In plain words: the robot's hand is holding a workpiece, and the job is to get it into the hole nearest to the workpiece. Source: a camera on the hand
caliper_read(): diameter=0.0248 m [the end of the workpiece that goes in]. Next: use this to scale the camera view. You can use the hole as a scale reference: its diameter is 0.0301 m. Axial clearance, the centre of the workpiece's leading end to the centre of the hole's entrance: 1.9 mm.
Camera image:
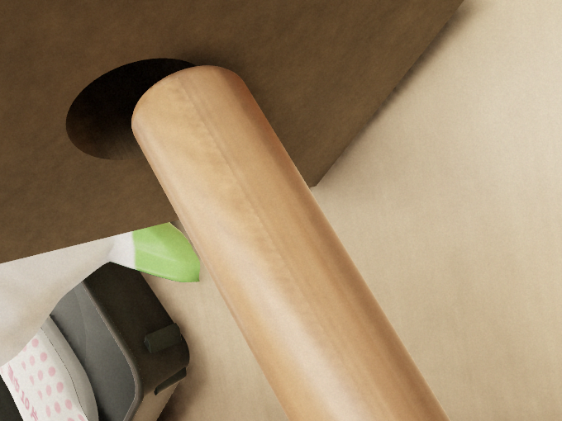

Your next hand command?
Shift the workpiece 8.3 mm to the left. Then slide it straight in.
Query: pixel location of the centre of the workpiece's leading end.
(187,104)
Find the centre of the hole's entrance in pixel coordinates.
(146,114)
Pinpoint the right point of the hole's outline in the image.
(213,83)
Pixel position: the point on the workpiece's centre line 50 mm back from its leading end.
(307,311)
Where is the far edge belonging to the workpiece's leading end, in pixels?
(201,132)
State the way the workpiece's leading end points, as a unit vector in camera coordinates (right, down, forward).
[-0.51, -0.84, 0.18]
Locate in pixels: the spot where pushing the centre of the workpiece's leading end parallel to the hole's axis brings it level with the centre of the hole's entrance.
(183,97)
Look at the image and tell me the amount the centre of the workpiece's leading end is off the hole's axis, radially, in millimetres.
8.3 mm
